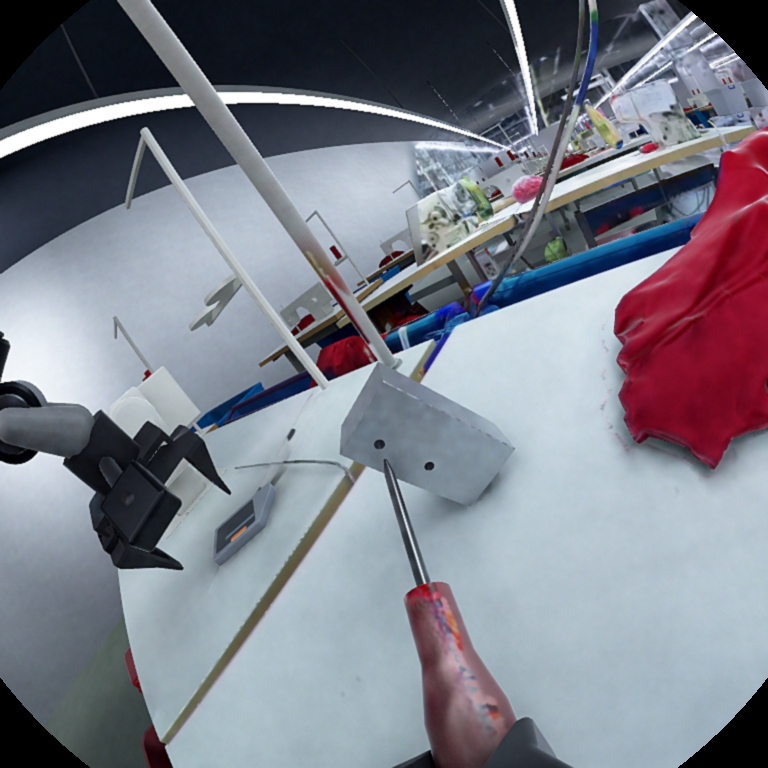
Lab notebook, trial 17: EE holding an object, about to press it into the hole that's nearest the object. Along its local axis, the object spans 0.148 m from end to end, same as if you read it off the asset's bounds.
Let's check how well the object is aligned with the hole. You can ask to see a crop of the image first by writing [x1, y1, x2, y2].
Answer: [340, 400, 440, 500]
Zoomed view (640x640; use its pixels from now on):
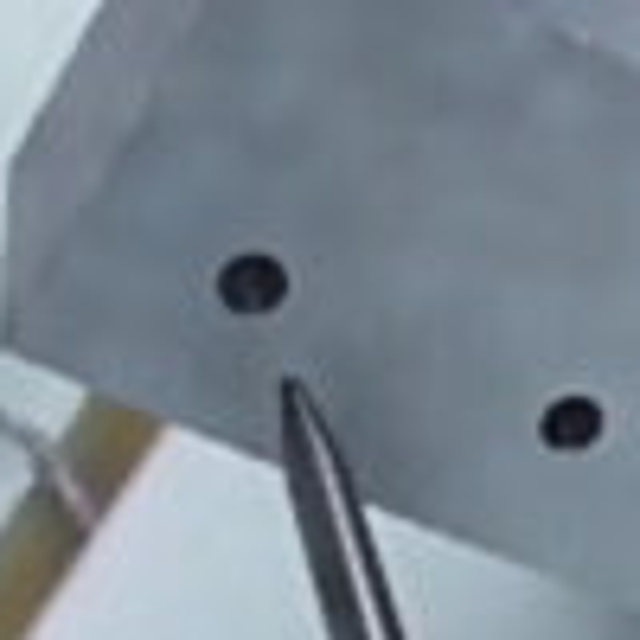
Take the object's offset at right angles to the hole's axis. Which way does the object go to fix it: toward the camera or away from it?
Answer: Toward the camera, 8 mm.
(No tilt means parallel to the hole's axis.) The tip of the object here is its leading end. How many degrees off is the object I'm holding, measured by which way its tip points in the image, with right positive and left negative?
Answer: -4.2°
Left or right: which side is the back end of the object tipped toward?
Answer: Right
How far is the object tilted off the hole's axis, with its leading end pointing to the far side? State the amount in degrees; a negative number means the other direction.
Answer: -3.5
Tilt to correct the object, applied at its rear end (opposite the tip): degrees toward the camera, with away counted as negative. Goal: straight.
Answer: 3.5°
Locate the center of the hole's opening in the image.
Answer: (252, 284)
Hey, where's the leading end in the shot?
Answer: (290, 385)
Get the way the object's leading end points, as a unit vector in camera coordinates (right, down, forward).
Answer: [-0.17, -0.38, 0.91]
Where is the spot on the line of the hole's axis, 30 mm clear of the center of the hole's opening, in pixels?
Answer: (288, 519)
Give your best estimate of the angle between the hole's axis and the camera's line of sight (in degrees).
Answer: 30.1°
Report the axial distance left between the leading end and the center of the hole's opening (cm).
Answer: 0.2 cm
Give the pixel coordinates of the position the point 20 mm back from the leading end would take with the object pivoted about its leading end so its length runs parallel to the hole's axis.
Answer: (316, 542)
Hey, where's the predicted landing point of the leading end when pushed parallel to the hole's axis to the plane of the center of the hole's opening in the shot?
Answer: (287, 370)
